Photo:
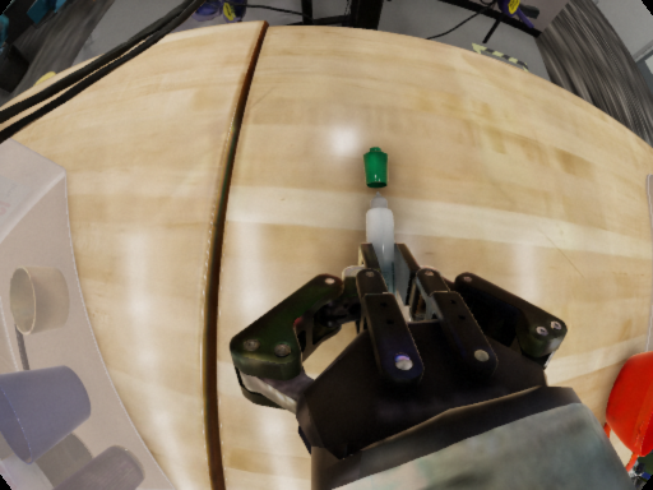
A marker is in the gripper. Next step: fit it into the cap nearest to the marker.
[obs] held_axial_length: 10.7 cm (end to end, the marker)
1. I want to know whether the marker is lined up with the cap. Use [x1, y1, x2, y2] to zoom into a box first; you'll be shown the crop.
[310, 130, 440, 260]
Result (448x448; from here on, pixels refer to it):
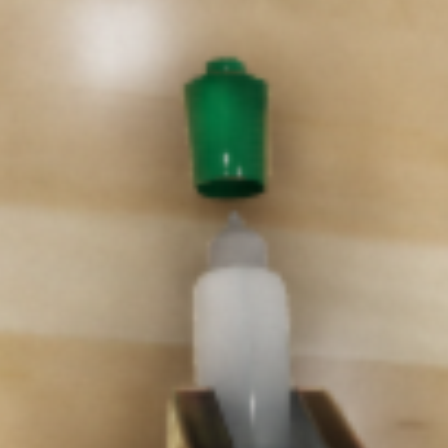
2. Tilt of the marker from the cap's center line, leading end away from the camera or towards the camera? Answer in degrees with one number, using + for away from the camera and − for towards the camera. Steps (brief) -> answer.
If it were straight, the marker would be seen about 73° from end-on
It's seen about 62° from end-on
Its rear end leans 73 - 62 = 11° towards the camera, so its leading end points away from the camera
So: 11
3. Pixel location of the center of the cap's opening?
[230, 188]
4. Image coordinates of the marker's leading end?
[233, 212]
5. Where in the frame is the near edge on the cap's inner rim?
[229, 177]
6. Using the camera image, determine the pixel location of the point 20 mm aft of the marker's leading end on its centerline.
[239, 306]
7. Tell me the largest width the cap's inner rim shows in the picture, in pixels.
68
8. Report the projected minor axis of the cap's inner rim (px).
21
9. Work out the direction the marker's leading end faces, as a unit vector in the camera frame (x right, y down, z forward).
[0.01, -0.96, 0.29]
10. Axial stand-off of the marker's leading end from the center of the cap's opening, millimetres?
5.7 mm
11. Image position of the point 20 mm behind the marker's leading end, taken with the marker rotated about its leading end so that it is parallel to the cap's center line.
[236, 312]
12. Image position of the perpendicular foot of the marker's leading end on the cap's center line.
[231, 215]
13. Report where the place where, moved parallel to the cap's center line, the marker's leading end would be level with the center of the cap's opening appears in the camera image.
[232, 185]
